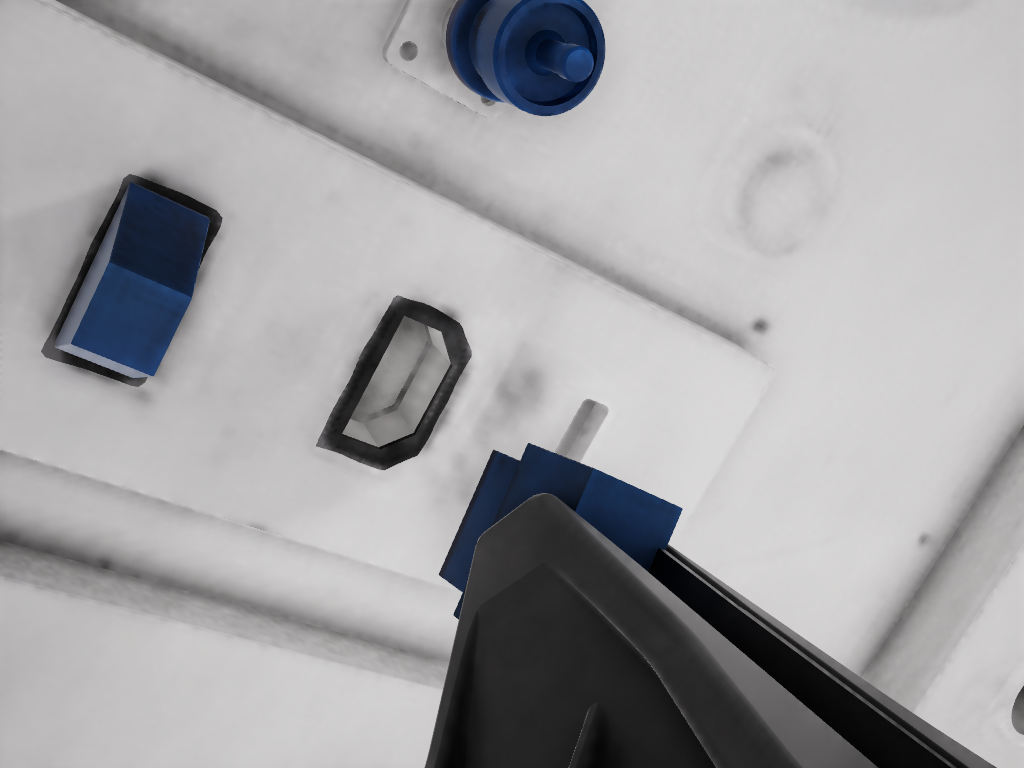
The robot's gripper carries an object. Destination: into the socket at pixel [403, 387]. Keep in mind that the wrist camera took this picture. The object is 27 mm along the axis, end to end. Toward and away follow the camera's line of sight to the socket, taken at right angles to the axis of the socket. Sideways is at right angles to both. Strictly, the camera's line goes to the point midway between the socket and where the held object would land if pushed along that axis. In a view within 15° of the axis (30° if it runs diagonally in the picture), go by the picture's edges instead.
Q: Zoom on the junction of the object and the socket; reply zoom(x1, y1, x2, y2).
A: zoom(200, 240, 630, 670)
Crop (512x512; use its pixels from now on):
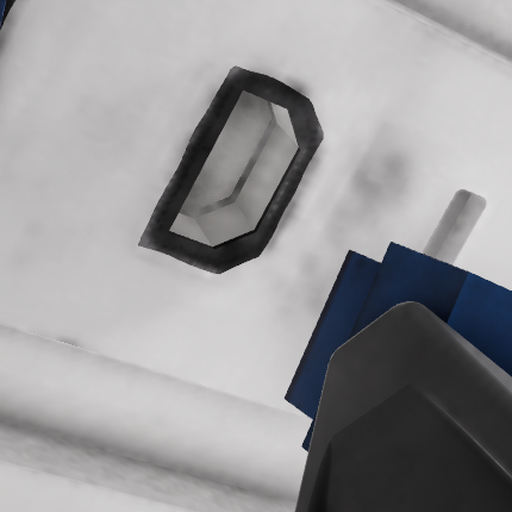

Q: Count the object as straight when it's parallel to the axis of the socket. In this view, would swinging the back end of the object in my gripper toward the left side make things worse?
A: No

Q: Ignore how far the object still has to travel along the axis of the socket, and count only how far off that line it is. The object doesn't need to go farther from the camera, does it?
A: No, it doesn't.

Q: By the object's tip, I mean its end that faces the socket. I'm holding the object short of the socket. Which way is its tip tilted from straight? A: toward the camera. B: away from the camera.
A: B

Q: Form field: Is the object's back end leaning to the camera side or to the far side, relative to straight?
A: The back end leans 10° to the camera side.
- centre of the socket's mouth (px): (242, 176)
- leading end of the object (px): (348, 336)
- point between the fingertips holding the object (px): (435, 349)
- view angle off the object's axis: 28°
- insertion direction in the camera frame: [-0.37, -0.38, 0.85]
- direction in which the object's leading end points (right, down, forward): [-0.42, -0.13, 0.90]
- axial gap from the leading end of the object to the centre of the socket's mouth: 21.1 mm
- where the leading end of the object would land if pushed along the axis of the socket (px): (283, 250)
